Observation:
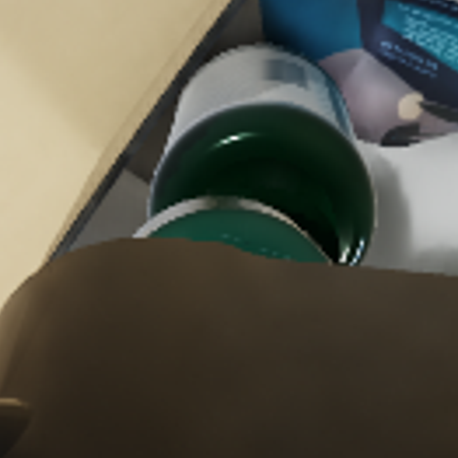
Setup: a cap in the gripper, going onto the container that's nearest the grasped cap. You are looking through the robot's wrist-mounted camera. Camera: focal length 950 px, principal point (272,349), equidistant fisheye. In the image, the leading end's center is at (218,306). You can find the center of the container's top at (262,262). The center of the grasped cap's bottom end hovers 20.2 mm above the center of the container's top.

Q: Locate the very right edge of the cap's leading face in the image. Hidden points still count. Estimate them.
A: (328,308)
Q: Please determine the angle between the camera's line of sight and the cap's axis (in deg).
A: 15
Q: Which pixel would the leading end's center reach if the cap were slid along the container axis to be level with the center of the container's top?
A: (222,262)
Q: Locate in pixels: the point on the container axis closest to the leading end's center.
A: (263,306)
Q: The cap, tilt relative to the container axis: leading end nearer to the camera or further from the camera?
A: further
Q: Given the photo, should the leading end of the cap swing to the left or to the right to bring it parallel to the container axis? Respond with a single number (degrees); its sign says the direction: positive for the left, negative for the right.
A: -6
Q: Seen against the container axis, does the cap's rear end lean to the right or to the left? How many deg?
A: 6 deg right
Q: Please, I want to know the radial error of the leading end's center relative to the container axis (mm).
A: 7.8
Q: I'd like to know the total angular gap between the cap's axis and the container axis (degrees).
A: 13
